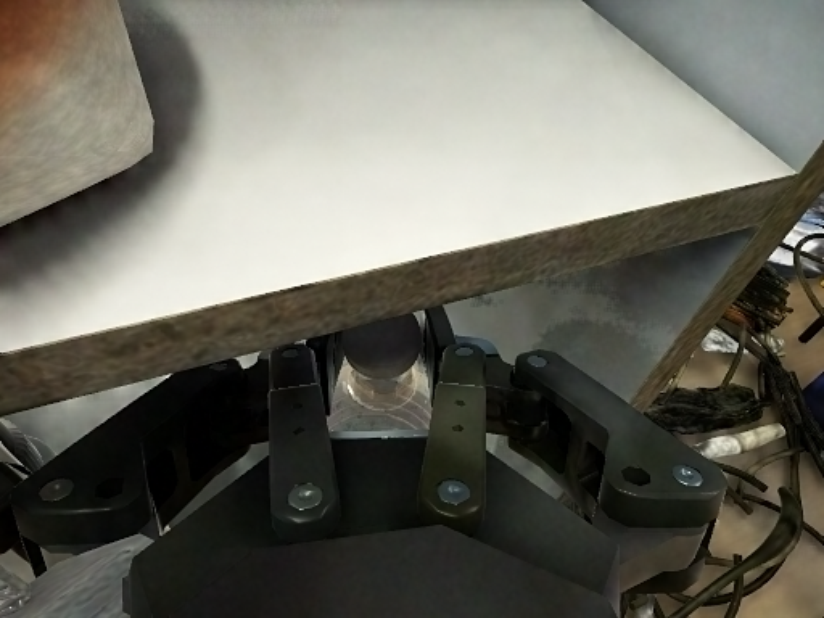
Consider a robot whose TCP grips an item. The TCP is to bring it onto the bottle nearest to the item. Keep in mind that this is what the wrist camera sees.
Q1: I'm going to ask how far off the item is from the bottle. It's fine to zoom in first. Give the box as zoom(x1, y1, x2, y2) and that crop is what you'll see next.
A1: zoom(300, 260, 470, 430)
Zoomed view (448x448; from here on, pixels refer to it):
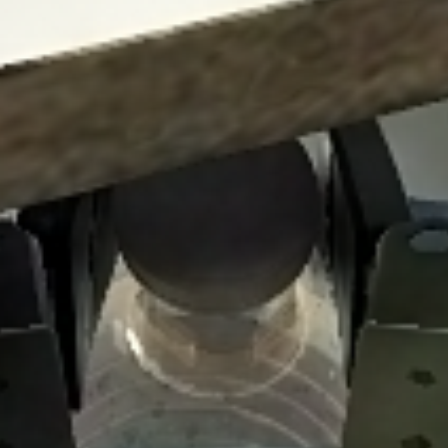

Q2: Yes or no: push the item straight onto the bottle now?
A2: No. Swing the item's rear end 3 deg to the right and 14 deg away from the viewer, pivoting on its leading end. Move the item 2.6 mm toward the viewer. Then slide it straight on.

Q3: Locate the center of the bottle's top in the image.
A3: (221, 279)

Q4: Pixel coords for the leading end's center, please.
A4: (217, 219)

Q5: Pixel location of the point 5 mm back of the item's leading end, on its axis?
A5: (216, 204)

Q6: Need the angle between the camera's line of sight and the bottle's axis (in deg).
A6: 34

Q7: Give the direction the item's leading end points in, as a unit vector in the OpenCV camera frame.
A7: [-0.03, 0.43, 0.90]

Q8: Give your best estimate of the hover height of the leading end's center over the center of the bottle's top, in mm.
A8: 9.6

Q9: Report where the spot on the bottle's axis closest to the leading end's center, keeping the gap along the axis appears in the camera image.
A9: (225, 237)

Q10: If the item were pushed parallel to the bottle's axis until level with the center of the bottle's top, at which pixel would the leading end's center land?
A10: (213, 262)
